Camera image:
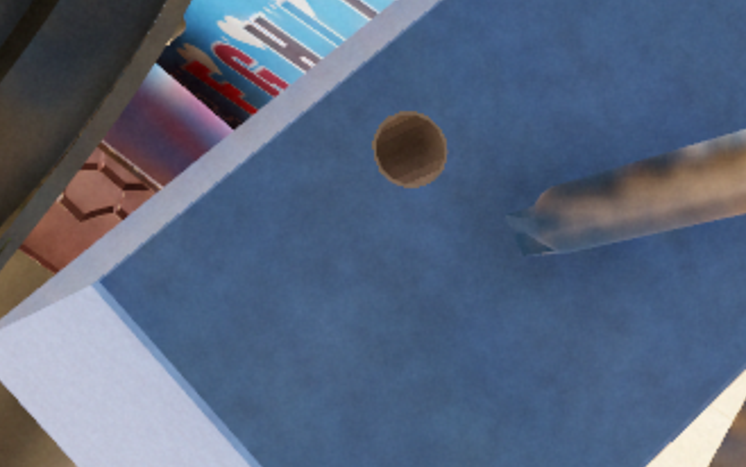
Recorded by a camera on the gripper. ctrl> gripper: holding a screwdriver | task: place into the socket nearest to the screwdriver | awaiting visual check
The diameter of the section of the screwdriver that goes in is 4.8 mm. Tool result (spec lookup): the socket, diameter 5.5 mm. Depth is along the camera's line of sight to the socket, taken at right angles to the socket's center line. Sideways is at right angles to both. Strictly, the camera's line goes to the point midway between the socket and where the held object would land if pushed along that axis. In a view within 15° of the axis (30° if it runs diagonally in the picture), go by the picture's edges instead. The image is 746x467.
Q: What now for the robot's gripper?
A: Tilt the screwdriver's rear end 2.3 deg farther from the camera, pivoting on its leading end. Shift the screwdriver 8.6 mm up in the image. Then guide it straight in.
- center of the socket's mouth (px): [410, 149]
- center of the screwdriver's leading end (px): [518, 230]
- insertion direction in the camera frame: [-0.48, 0.15, 0.87]
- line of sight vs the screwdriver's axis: 17.9 deg
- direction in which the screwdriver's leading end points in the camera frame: [-0.46, 0.11, 0.88]
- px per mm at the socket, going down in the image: 13.0
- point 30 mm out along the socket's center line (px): [541, 88]
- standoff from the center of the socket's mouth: 16.3 mm
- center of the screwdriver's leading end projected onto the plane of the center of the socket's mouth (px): [449, 254]
